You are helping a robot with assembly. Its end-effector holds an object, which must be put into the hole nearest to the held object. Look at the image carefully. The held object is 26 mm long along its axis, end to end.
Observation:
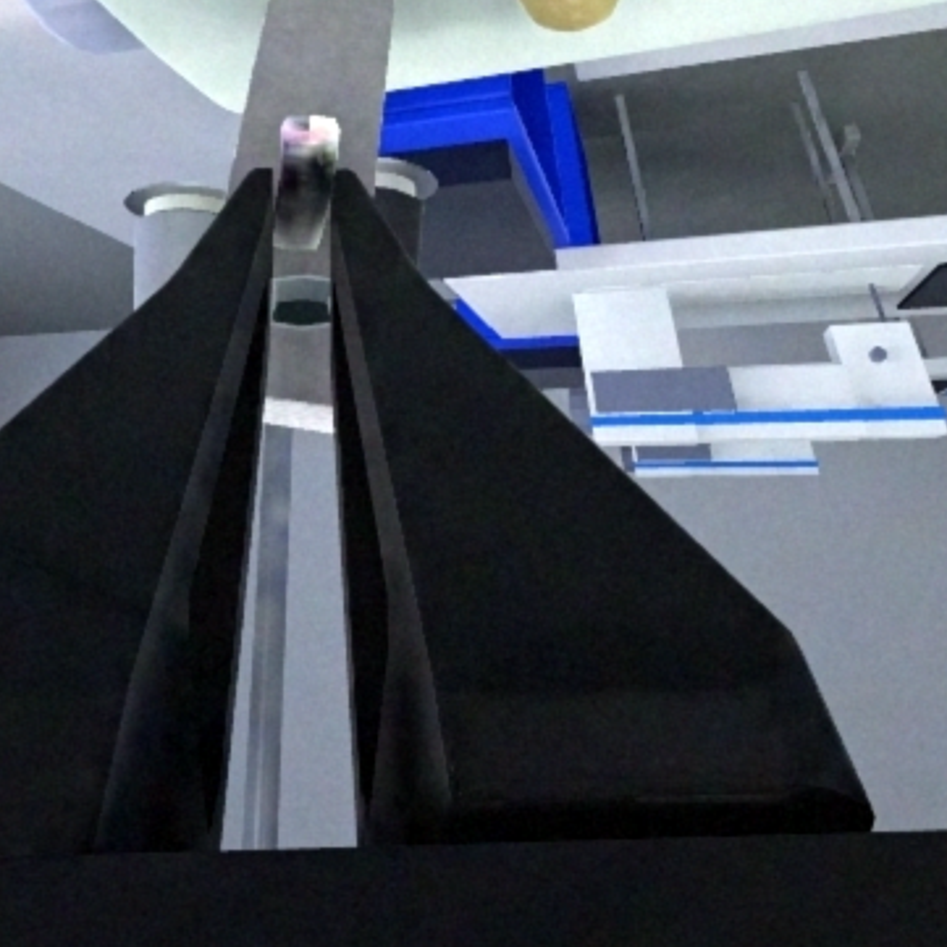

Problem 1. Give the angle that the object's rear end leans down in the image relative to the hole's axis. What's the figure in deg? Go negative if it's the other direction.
-14
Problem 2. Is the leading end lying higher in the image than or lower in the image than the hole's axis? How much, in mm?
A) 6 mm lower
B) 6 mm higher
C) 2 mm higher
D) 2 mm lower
B
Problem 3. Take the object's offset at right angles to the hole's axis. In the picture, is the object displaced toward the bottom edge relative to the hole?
No
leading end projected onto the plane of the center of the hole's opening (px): x=293, y=263
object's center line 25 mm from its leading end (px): x=309, y=134
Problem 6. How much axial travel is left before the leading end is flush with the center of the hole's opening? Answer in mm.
Hard to tell from nearly end-on: about 7 to 22 mm. A look from the side would settle it.
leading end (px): x=295, y=236
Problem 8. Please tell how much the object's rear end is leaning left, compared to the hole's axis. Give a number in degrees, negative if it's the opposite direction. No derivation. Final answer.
-3
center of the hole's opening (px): x=303, y=301
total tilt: 14 deg
